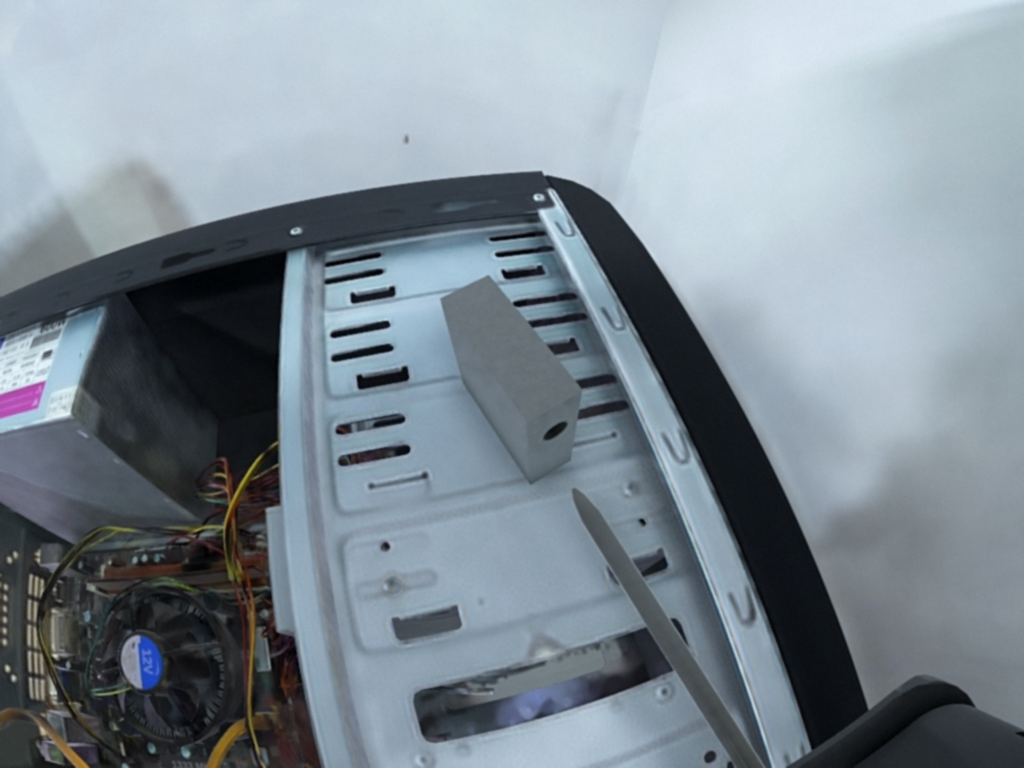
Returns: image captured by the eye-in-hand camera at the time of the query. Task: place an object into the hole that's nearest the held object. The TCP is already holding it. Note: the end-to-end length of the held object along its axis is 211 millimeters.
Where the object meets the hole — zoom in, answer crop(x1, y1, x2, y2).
crop(460, 360, 680, 580)
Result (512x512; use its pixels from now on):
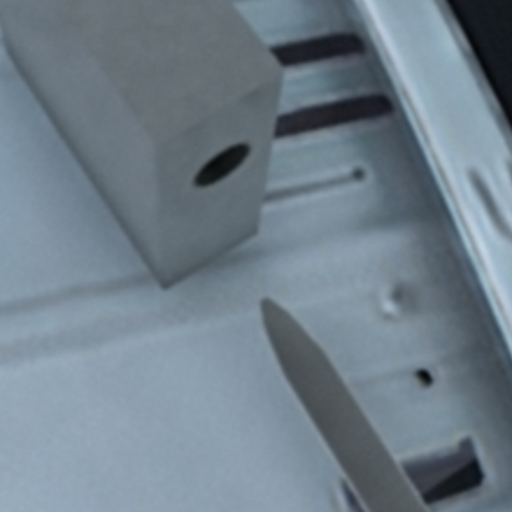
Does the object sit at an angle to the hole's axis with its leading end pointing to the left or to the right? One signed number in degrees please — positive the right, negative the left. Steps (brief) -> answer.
Leading end at (264, 300)
20 mm back along its center line: (358, 449)
If it were straight, that would be at (368, 447)
The difference has a component of 8.6 px to the left
At about 9.61 px/mm, that's 8.6 / 9.61 = 0.9 mm
Its back end leans asin(0.9 / 20) = 3° that way, so its leading end points to the right
So: 3
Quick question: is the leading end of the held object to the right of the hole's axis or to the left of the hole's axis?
Left
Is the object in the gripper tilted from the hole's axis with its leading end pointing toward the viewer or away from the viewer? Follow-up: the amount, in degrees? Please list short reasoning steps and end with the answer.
If it were straight, the object would be seen about 78° from end-on
It's seen about 68° from end-on
Its back end leans 78 - 68 = 10° toward the viewer, so its leading end points away from the viewer
So: 10 degrees away
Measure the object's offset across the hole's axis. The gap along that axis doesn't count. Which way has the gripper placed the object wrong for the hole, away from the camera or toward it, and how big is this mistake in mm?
Away from the camera, 4.0 mm.
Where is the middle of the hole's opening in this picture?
(222, 165)
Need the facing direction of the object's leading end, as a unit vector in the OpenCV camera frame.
[-0.43, -0.67, 0.61]
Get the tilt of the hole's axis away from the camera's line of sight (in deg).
71
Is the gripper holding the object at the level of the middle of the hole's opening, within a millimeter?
No
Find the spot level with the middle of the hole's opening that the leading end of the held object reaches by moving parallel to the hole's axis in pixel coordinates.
(193, 200)
